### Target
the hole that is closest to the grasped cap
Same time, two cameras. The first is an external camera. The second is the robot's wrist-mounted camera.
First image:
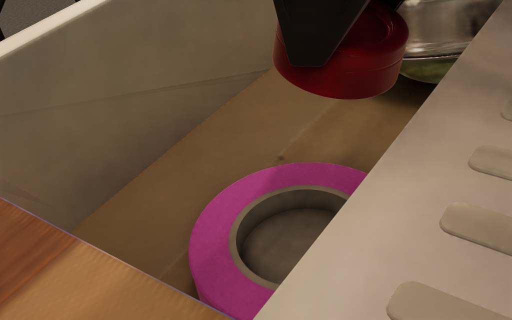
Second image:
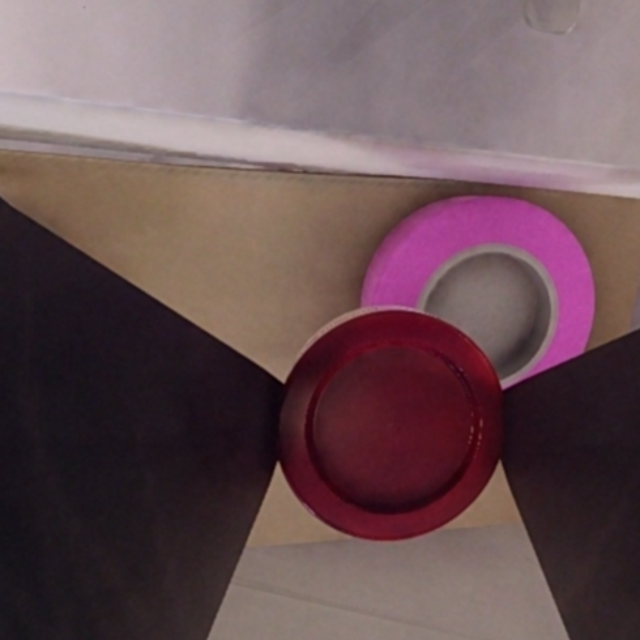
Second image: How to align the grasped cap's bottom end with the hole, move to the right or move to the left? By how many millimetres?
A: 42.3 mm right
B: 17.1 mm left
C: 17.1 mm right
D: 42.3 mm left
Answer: A
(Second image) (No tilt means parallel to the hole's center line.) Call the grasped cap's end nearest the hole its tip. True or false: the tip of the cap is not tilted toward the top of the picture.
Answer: True
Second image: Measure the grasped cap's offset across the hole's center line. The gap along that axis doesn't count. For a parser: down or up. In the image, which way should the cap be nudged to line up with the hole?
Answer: up
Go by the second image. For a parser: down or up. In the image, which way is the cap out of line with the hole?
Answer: down
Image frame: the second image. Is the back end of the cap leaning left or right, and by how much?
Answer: Left, 3°
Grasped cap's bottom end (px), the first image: (334, 62)
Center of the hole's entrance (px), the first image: (301, 233)
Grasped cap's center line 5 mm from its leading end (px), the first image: (337, 50)
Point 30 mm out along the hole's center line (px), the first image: (294, 167)
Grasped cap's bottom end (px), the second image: (385, 405)
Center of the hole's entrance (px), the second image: (488, 320)
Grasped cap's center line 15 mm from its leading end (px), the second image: (394, 424)
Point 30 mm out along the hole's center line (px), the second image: (531, 351)
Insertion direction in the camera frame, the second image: [-0.21, -0.26, 0.94]
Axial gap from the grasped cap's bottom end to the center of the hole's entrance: 44.0 mm
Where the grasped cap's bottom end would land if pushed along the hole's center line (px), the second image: (362, 341)
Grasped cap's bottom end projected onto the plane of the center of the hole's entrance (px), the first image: (339, 159)
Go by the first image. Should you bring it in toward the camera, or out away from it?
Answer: In toward the camera
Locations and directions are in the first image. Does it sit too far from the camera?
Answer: Yes.
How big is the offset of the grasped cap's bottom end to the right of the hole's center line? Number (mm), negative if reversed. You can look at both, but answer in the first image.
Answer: 15.9
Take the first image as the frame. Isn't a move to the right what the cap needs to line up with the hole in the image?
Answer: No
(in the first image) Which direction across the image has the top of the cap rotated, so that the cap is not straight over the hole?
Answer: Right
